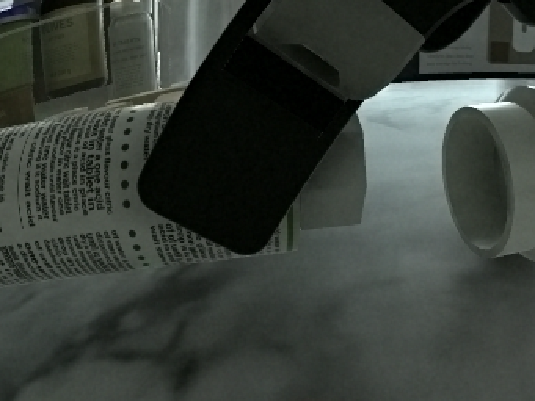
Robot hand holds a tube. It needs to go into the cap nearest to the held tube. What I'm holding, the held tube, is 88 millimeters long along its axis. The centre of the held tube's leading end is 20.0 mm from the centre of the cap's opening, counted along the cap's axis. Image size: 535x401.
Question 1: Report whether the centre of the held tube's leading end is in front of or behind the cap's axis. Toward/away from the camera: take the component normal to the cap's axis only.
Behind
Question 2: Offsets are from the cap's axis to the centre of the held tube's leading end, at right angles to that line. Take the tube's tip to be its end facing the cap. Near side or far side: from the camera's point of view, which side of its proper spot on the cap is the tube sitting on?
Far side
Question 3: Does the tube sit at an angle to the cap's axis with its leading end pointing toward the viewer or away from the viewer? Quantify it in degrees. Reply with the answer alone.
3° away
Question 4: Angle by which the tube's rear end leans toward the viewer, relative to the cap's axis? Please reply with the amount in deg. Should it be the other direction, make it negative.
3
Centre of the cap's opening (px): [472, 183]
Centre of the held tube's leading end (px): [351, 165]
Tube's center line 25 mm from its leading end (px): [218, 175]
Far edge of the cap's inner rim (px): [446, 184]
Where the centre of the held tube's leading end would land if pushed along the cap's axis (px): [448, 151]
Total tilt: 7°
